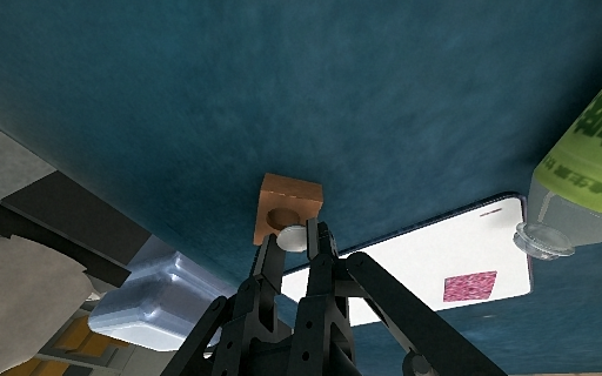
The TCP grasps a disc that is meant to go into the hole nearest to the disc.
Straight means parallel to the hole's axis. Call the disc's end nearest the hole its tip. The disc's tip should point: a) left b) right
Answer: b
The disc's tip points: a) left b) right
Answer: a
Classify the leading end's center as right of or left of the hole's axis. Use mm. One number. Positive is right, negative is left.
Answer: +10.8
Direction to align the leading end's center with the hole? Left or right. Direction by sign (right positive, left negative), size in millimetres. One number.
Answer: -10.8
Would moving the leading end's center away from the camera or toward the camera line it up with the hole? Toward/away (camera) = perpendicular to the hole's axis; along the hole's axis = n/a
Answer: Away
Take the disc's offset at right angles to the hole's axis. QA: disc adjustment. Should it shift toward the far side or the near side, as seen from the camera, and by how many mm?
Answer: Far side, 5.5 mm
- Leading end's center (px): [295, 231]
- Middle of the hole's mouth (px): [283, 220]
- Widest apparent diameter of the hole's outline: 35 px
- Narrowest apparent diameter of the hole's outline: 23 px
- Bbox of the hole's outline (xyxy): [265, 207, 300, 231]
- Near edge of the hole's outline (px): [284, 207]
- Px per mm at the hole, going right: 1.2
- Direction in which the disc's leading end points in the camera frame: [-0.08, -0.64, 0.76]
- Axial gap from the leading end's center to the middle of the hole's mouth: 15.0 mm
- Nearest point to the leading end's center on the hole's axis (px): [281, 234]
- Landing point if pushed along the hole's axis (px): [296, 217]
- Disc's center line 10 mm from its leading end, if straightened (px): [294, 242]
